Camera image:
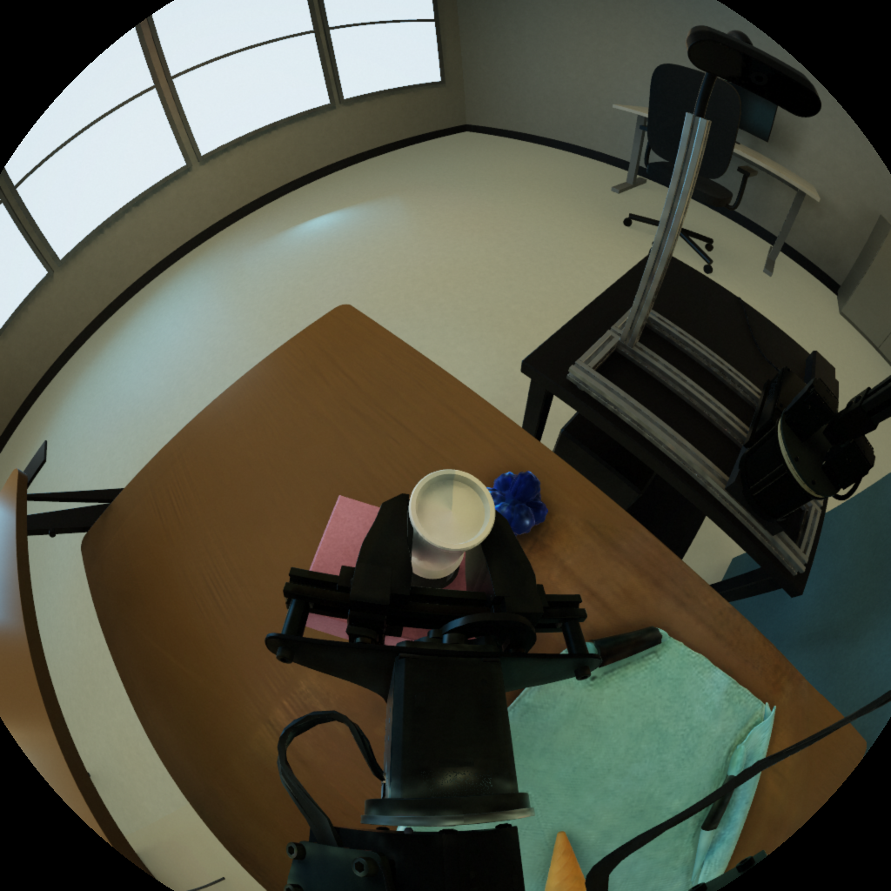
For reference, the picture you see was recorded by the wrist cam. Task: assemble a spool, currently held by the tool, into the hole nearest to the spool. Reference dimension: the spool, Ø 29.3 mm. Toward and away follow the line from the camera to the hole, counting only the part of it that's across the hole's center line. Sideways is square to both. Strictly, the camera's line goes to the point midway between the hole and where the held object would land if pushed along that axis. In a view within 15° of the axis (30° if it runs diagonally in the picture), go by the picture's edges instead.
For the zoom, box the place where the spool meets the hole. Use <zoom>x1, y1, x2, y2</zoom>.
<zoom>310, 430, 540, 660</zoom>
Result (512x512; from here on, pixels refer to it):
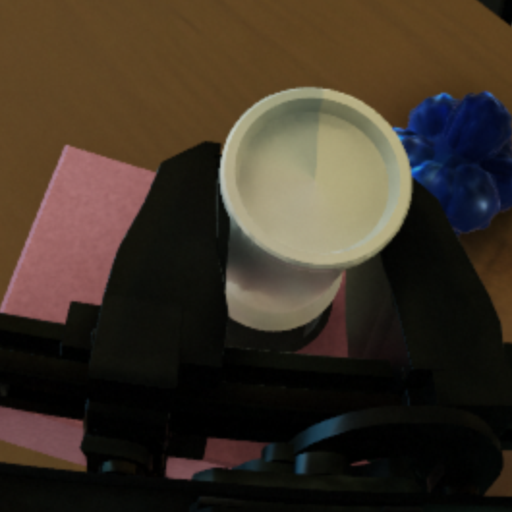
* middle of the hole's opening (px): (257, 285)
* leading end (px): (271, 261)
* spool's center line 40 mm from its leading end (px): (307, 195)
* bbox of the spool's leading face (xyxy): [199, 194, 341, 331]
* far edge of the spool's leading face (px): (301, 202)
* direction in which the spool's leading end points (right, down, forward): [-0.18, 0.52, 0.84]
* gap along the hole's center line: 10.2 mm
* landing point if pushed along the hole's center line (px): (259, 283)
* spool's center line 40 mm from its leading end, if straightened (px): (330, 145)
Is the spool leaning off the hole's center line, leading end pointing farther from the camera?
yes
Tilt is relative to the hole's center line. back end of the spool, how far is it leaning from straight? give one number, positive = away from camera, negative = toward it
-15°
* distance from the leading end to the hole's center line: 0.6 mm
